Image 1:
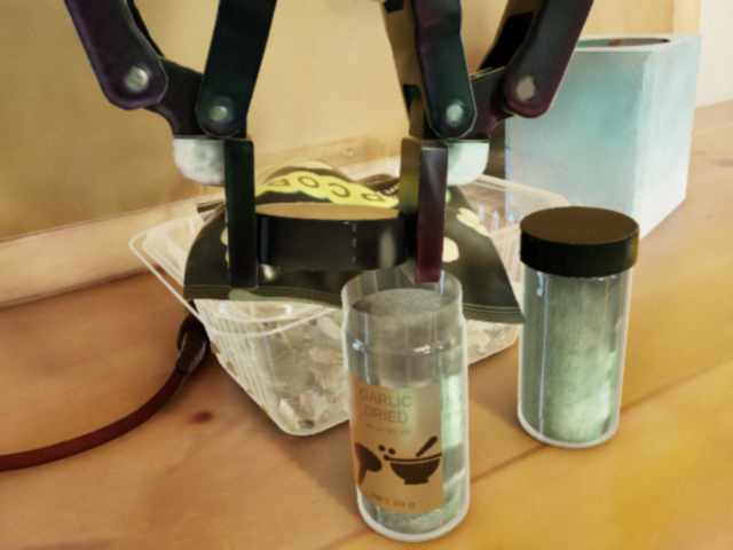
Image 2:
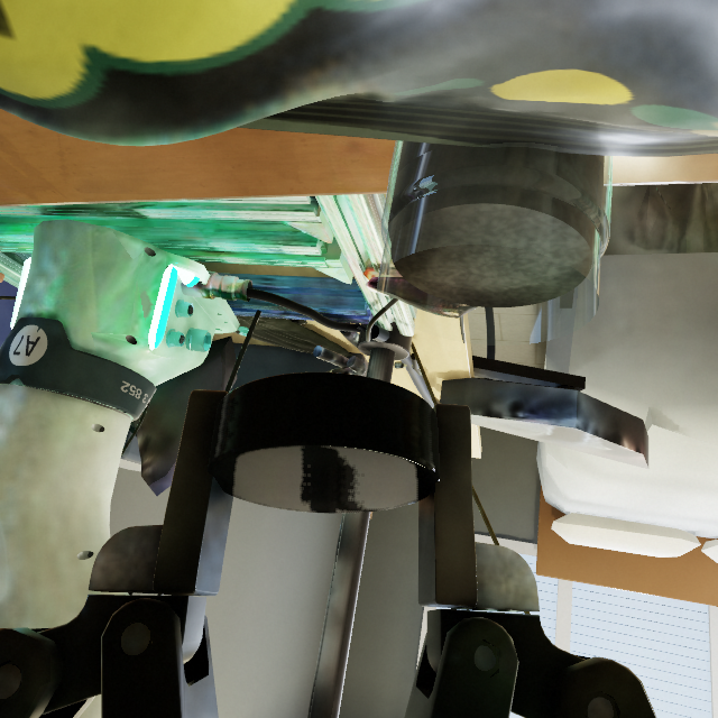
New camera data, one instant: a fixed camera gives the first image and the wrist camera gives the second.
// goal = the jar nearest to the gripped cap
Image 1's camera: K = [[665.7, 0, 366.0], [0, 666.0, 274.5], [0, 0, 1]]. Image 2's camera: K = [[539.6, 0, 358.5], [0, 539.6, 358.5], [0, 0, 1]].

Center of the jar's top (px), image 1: [402, 311]
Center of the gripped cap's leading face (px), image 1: [327, 256]
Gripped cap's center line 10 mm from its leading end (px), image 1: [328, 221]
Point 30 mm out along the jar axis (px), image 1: [397, 226]
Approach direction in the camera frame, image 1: [0.07, 0.91, 0.40]
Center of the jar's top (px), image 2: [486, 263]
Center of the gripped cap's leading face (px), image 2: [327, 423]
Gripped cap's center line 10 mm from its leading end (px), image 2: [325, 470]
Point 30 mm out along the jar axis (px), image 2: [469, 417]
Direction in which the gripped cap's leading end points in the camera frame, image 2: [0.02, -0.87, 0.50]
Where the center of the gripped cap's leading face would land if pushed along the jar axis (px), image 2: [354, 288]
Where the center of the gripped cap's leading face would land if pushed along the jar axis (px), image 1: [337, 352]

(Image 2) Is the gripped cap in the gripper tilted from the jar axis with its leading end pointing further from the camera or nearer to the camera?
Further

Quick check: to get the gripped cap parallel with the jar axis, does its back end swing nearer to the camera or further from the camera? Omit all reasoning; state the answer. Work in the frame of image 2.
Further

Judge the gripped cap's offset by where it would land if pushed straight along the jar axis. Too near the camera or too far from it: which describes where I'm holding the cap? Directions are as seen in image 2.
Too far from it.

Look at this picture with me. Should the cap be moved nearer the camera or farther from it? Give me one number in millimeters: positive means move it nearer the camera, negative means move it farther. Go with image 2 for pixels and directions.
+18 mm

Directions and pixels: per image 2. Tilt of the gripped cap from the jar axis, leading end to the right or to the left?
Left

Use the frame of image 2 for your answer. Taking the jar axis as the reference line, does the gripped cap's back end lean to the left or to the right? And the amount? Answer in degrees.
9° right

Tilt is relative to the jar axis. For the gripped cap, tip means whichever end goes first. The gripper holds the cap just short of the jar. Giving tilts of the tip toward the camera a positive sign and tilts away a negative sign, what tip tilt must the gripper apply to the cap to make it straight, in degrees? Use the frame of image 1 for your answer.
-12°

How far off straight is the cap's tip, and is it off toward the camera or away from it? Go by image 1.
12°, toward the camera

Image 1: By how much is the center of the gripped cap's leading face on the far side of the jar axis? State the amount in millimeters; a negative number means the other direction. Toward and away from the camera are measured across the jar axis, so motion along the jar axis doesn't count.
-23

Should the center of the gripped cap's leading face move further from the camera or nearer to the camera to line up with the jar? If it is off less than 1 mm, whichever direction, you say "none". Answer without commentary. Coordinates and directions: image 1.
Further

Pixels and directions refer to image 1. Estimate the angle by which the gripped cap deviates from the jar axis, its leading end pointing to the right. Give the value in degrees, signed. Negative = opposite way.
-7
